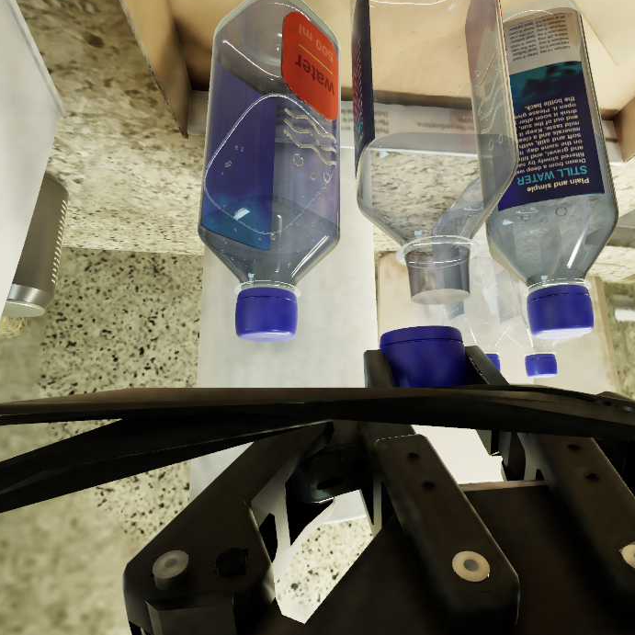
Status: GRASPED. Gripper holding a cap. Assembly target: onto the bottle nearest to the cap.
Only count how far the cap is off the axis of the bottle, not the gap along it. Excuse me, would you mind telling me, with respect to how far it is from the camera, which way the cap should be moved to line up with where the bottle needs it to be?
Farther from the camera

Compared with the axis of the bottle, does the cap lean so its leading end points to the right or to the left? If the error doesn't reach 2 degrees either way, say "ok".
ok

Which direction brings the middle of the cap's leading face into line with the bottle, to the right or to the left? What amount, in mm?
Right, 8.5 mm

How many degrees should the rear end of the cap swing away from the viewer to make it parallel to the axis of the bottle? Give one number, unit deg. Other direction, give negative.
-1

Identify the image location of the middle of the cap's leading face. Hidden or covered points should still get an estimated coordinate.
(419, 333)

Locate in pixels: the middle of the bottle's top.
(440, 297)

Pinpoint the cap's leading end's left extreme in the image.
(379, 336)

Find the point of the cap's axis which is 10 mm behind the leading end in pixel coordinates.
(422, 361)

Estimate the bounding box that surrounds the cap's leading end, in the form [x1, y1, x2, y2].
[379, 325, 460, 341]

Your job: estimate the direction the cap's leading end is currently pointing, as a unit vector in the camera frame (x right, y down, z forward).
[-0.05, -0.97, 0.24]

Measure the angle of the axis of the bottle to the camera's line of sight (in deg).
75 degrees

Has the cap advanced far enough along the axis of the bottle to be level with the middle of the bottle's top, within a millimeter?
No

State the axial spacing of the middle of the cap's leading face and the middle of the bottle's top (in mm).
16.5 mm

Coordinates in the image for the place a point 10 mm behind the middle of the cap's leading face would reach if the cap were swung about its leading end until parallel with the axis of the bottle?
(421, 361)

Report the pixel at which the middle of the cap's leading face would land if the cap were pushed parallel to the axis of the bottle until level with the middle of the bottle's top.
(417, 290)

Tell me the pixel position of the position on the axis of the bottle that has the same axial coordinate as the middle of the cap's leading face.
(443, 338)
